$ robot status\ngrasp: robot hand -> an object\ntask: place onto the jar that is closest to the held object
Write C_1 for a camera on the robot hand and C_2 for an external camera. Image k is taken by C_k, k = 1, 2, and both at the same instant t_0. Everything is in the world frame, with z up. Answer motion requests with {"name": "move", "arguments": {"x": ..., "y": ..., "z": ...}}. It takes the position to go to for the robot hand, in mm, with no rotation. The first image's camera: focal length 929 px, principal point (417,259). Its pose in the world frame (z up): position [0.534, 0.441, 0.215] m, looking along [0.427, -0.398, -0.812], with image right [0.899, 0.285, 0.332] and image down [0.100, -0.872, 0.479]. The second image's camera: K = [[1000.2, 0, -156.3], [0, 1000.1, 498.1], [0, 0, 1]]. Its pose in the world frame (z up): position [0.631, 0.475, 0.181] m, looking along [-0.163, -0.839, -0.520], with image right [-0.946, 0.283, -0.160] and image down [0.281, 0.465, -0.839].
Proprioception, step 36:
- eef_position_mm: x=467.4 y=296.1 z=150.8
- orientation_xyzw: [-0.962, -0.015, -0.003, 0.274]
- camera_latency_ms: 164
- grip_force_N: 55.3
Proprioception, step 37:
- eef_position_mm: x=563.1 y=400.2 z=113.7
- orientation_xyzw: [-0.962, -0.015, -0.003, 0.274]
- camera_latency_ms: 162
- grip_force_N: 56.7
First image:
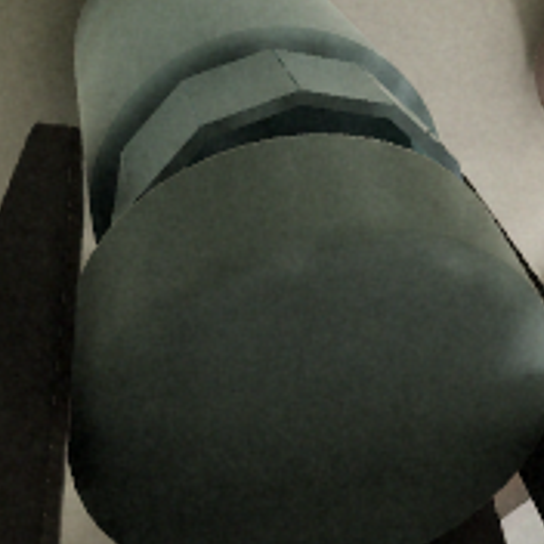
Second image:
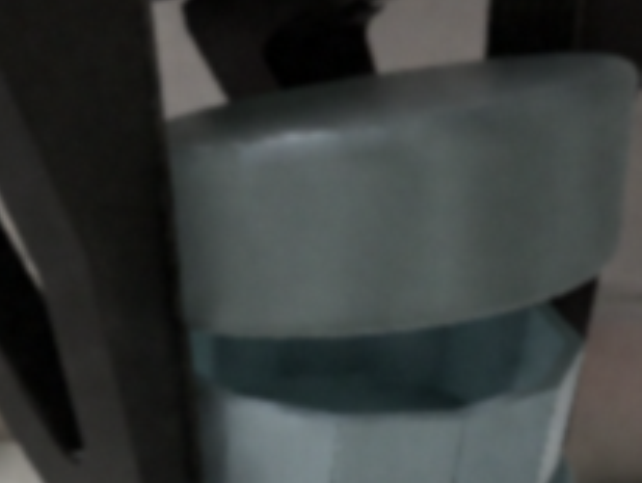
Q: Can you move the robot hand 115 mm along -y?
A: {"name": "move", "arguments": {"x": 563.1, "y": 285.2, "z": 113.7}}

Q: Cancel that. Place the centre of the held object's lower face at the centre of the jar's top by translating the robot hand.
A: {"name": "move", "arguments": {"x": 564.4, "y": 403.6, "z": 108.9}}
